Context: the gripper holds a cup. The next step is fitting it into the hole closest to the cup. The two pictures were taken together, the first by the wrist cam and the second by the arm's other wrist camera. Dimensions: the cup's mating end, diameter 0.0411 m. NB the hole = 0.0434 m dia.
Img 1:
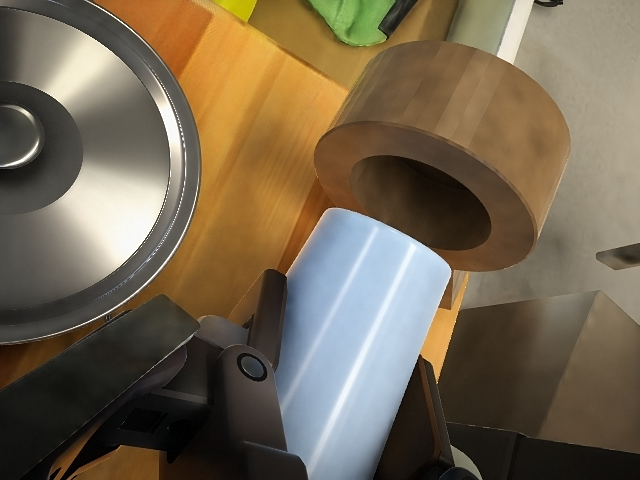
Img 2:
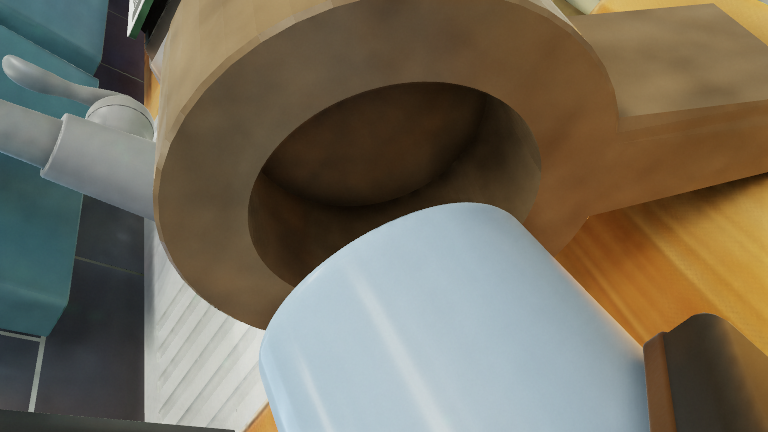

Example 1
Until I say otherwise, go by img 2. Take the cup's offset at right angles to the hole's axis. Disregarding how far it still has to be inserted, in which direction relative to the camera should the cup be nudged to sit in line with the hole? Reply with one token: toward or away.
toward

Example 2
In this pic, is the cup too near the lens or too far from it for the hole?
Too far

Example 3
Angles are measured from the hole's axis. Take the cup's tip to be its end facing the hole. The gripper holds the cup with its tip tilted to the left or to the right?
The tip is tilted to the left.

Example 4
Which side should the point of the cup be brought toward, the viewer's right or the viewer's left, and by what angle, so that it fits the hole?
The viewer's right, 14°

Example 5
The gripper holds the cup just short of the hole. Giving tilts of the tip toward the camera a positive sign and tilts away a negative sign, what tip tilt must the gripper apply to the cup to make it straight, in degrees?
-8°

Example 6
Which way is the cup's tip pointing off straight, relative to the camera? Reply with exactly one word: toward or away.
toward

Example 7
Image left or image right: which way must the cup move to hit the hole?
Image right
